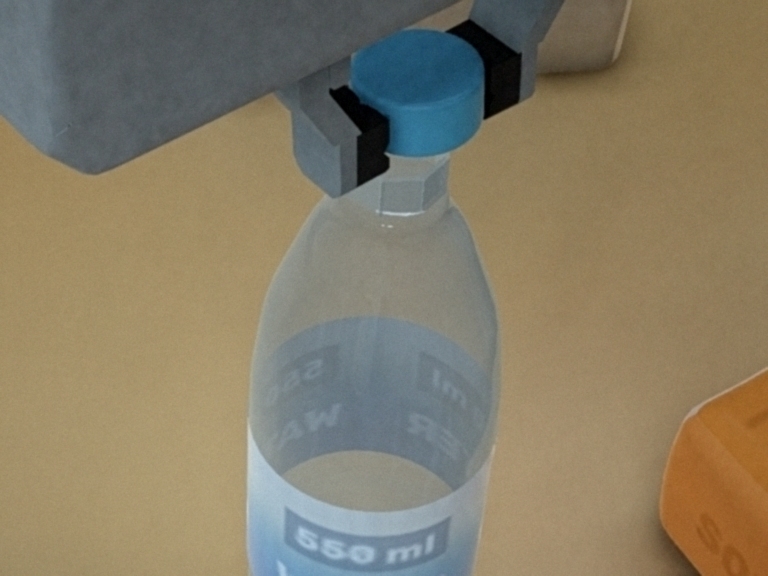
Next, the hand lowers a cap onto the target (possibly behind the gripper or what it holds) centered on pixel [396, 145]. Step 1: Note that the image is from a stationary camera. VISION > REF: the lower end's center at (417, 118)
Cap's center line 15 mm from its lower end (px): (416, 65)
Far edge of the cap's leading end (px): (420, 78)
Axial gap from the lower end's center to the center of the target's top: 0.0032 m
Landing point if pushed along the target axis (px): (416, 128)
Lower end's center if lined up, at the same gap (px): (397, 135)
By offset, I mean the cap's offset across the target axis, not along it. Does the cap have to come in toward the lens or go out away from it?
in
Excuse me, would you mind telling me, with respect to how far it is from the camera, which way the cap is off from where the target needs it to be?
Too far from the camera
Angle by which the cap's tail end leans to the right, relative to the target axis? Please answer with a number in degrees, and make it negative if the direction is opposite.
-5
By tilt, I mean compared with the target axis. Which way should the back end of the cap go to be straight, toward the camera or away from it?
Toward the camera, by 4°.
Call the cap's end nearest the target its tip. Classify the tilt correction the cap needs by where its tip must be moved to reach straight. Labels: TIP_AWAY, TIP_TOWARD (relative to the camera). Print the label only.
TIP_AWAY
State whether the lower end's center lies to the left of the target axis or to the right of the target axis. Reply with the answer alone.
Right
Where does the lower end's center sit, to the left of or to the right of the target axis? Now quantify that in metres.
Right, 0.0042 m
